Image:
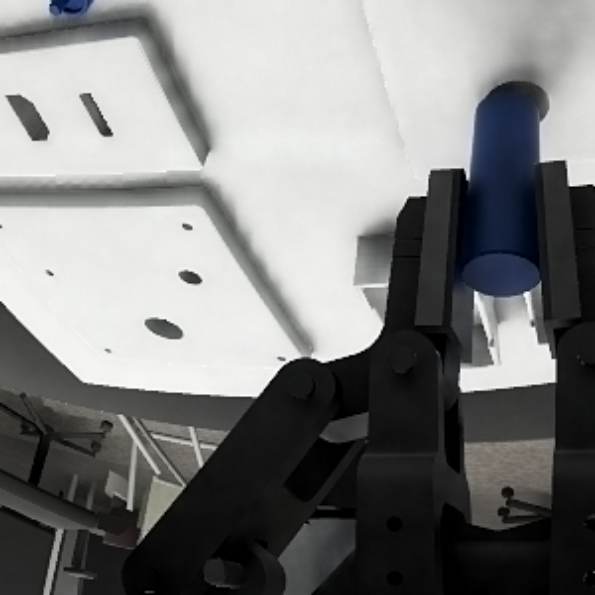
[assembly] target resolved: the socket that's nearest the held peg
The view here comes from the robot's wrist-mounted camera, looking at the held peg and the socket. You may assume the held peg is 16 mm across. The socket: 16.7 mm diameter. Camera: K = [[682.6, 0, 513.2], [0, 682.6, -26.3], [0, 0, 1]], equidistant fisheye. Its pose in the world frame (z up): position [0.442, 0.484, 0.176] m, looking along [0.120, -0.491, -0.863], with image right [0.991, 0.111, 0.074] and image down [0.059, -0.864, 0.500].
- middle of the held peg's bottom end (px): (507, 115)
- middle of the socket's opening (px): (516, 106)
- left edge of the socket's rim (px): (483, 110)
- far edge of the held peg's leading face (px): (509, 138)
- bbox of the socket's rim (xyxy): [483, 81, 549, 130]
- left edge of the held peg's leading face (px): (475, 116)
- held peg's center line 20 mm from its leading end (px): (505, 172)
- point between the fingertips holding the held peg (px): (503, 214)
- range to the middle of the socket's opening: 17.4 cm
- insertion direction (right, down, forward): [-0.07, -0.50, 0.86]
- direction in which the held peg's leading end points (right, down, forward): [0.02, -0.48, 0.87]
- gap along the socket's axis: 3.9 mm
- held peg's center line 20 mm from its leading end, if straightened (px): (513, 173)
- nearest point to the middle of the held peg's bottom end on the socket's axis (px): (517, 116)
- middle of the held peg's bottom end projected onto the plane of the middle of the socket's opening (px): (506, 105)
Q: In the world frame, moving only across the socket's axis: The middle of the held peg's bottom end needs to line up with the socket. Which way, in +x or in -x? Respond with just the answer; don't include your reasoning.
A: +x
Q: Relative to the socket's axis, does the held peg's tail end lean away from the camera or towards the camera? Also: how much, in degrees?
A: towards, 2°
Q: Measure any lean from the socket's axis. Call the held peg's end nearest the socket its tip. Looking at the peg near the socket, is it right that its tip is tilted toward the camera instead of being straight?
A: No
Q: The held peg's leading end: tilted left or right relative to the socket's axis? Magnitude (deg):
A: right, 5°
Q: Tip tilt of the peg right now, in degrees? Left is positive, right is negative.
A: -5°
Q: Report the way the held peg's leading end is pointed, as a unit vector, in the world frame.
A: [0.09, -0.01, -1.00]
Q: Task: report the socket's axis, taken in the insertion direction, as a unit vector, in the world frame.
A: [0.00, 0.00, -1.00]
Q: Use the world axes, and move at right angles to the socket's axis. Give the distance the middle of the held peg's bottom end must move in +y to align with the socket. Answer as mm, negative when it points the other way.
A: -0.4
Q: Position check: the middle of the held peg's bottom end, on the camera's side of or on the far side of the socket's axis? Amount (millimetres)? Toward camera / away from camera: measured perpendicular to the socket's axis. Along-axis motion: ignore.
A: camera's side, 0.9 mm
